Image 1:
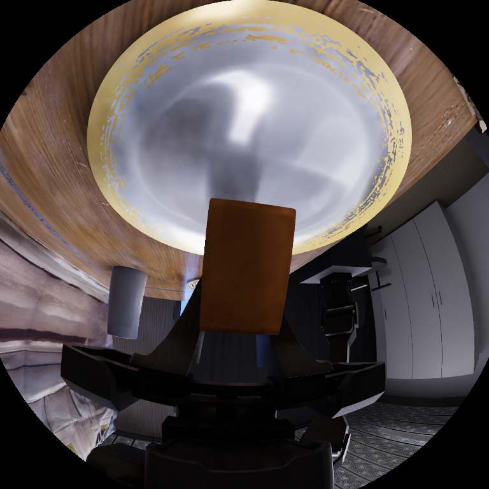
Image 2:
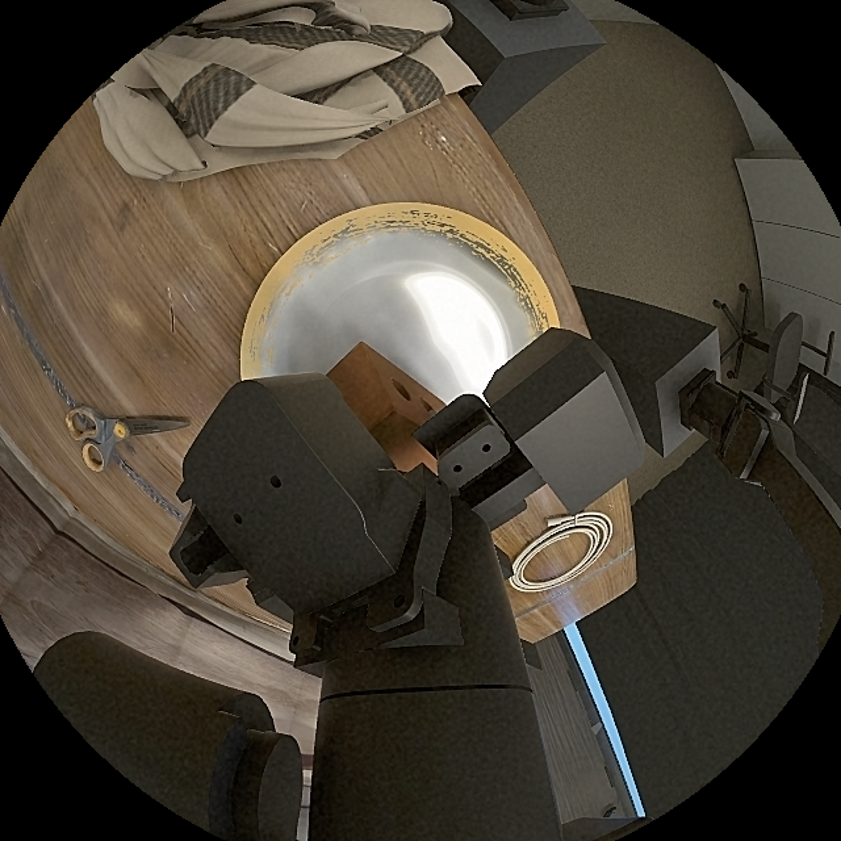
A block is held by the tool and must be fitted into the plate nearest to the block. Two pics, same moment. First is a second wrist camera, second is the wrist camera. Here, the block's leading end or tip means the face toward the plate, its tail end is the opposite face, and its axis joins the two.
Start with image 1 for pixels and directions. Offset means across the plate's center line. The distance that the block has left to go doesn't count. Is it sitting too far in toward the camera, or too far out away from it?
Too far in toward the camera
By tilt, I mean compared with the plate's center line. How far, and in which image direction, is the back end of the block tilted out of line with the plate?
7° to the left
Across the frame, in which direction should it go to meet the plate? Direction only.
right
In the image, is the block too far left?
Yes
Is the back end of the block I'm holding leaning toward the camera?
No.
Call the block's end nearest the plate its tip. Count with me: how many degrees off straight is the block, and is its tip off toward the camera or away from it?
28 degrees, toward the camera.
